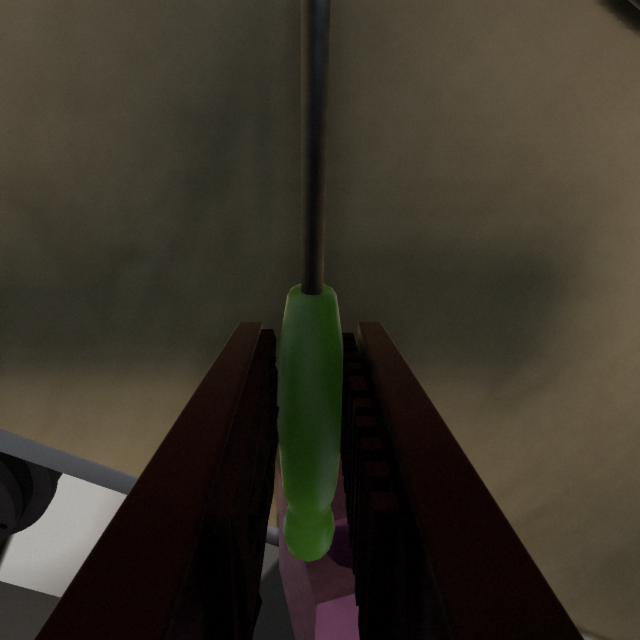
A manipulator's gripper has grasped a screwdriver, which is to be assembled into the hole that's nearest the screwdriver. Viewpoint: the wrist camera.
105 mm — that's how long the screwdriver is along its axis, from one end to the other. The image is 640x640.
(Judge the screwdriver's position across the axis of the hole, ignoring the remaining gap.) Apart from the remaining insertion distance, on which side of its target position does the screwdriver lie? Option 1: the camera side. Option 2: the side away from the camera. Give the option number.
1

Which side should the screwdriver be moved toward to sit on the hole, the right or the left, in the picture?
right

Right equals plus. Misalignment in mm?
-9.0 mm
